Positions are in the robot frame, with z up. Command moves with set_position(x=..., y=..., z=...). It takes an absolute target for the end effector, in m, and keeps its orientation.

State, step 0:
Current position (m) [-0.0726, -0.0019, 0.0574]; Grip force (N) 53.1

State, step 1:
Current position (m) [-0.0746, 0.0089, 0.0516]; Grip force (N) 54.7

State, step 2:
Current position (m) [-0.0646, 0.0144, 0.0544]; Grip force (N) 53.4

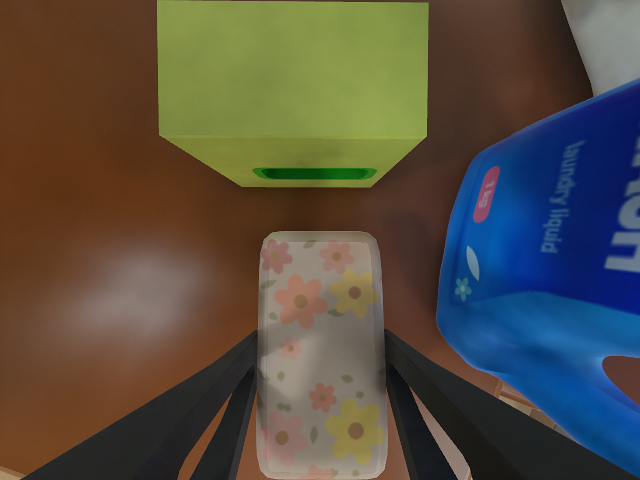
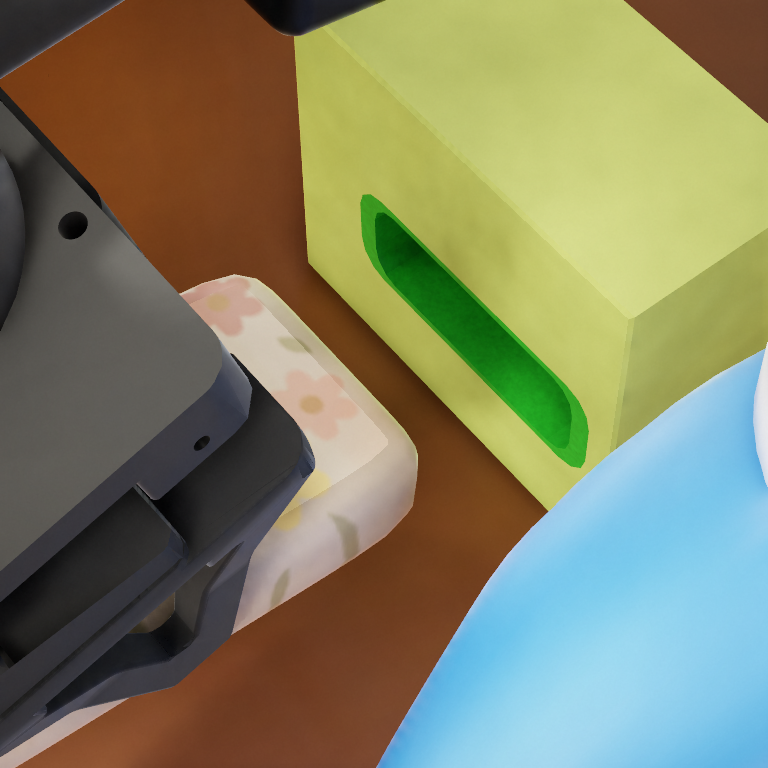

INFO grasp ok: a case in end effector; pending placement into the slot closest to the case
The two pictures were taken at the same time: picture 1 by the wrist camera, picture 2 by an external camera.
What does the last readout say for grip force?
53.4 N

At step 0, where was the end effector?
[-0.0726, -0.0019, 0.0574]

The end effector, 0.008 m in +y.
set_position(x=-0.0646, y=0.0224, z=0.0544)
